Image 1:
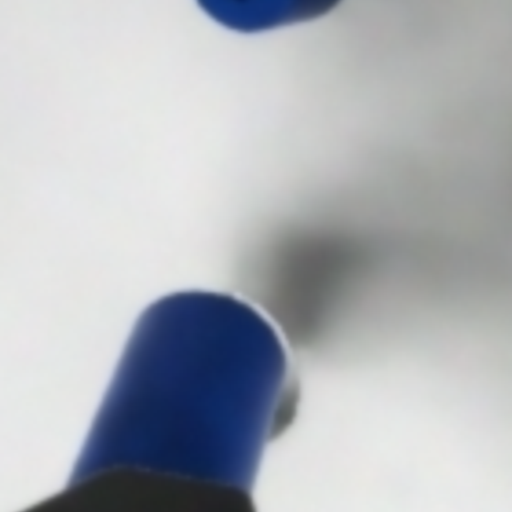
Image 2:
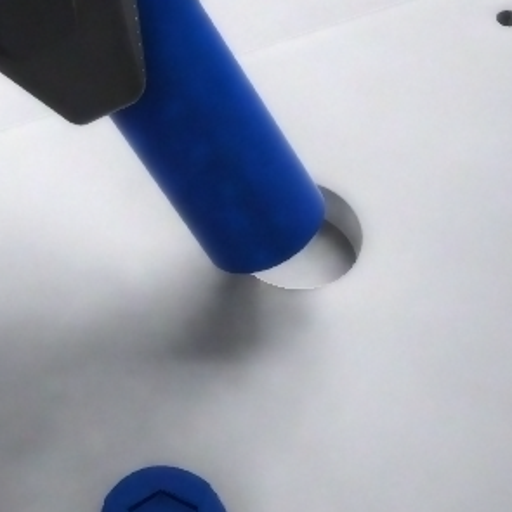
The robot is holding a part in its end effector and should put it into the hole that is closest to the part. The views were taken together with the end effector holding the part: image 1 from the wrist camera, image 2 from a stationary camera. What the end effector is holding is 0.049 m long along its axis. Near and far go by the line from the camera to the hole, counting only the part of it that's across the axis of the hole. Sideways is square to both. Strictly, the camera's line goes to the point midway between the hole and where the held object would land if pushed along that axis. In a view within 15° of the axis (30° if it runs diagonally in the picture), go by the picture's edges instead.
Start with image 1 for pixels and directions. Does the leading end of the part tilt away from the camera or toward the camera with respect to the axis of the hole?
away
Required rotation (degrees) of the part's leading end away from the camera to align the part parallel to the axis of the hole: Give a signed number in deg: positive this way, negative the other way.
-15
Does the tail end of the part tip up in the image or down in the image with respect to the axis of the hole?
down
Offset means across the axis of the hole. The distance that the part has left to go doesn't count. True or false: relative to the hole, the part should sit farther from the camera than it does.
True
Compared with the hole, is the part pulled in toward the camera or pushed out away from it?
Pulled in
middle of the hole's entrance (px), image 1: [232, 369]
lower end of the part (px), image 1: [207, 354]
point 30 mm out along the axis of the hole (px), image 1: [29, 467]
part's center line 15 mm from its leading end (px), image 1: [174, 450]
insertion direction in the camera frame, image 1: [0.61, -0.26, 0.75]
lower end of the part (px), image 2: [266, 228]
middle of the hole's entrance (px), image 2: [294, 231]
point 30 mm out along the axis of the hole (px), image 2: [301, 82]
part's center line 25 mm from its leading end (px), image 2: [166, 78]
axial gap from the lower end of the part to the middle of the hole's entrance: 9.2 mm
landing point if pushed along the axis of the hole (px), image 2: [265, 268]
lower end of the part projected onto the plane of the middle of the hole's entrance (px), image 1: [263, 328]
